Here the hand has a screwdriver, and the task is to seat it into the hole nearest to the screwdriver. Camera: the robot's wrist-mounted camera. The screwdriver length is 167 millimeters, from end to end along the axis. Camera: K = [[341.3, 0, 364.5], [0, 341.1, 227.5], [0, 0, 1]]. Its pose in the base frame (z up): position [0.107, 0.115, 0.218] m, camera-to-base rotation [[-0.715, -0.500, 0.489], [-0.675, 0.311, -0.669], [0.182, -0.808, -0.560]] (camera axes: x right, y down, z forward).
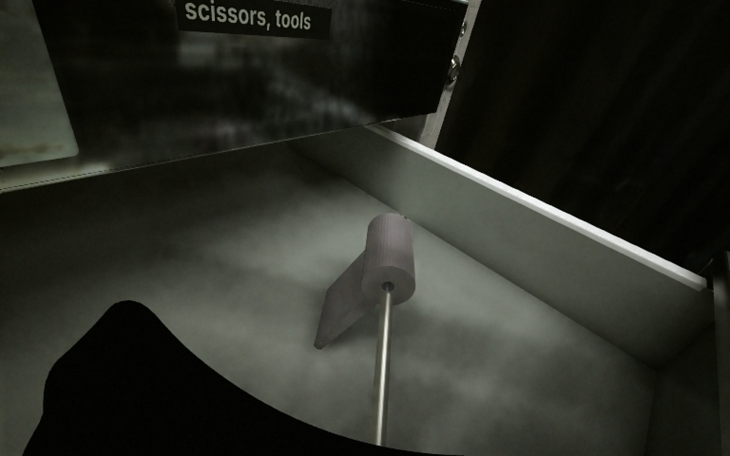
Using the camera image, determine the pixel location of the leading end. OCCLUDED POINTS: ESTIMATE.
(387, 295)
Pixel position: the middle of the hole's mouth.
(388, 286)
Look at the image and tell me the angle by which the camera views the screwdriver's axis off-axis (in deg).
45.7 deg
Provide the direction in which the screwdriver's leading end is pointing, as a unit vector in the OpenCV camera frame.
[0.10, -0.57, 0.82]
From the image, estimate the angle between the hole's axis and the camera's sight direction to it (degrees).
43.5 deg
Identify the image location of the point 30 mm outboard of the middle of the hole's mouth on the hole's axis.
(386, 349)
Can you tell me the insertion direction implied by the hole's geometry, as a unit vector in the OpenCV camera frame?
[0.08, -0.56, 0.83]
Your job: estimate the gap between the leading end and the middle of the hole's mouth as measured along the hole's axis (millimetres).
7 mm
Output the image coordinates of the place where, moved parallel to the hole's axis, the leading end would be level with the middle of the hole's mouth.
(387, 282)
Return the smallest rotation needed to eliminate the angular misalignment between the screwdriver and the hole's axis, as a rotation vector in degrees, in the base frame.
[1, 1, 1]
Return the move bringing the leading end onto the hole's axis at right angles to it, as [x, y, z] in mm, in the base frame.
[-0.5, -0.4, -1.9]
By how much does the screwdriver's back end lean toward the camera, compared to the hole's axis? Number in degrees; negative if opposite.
-0.7
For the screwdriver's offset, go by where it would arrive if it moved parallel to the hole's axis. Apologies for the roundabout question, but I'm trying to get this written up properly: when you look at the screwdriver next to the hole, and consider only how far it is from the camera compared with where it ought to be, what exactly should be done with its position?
Move it farther from the camera
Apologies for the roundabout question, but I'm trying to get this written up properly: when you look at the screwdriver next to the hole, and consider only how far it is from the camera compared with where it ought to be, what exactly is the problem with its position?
It's too close to the camera
